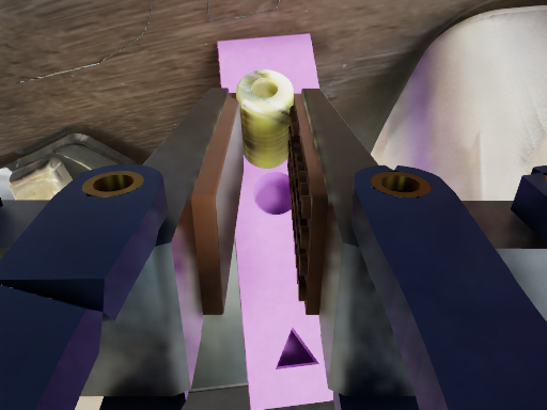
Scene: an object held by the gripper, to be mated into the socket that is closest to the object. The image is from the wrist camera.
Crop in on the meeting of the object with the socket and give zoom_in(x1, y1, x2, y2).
zoom_in(130, 20, 370, 260)
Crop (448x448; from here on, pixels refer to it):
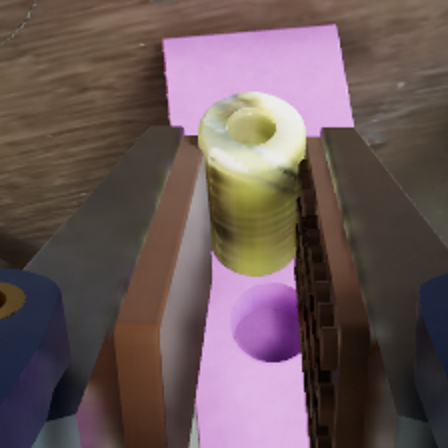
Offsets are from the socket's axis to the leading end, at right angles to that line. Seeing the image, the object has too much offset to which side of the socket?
The left
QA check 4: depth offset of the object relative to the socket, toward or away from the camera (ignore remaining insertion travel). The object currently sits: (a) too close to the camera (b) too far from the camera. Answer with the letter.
a
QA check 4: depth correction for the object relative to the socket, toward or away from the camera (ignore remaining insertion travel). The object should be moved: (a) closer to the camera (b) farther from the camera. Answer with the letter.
b
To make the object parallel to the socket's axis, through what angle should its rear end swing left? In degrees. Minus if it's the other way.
-1
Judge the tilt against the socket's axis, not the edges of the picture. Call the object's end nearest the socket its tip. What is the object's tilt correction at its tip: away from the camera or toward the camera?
The tip needs 11° away from the camera.
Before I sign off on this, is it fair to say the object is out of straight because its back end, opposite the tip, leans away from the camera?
Yes
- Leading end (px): (255, 242)
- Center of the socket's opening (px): (272, 321)
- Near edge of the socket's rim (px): (271, 362)
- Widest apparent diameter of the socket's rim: 85 px
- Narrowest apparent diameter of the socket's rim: 79 px
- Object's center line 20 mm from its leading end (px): (252, 143)
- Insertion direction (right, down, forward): [-0.02, 0.31, 0.95]
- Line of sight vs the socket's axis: 20°
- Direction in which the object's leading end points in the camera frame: [0.00, 0.49, 0.87]
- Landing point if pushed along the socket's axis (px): (255, 330)
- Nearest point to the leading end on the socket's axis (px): (277, 231)
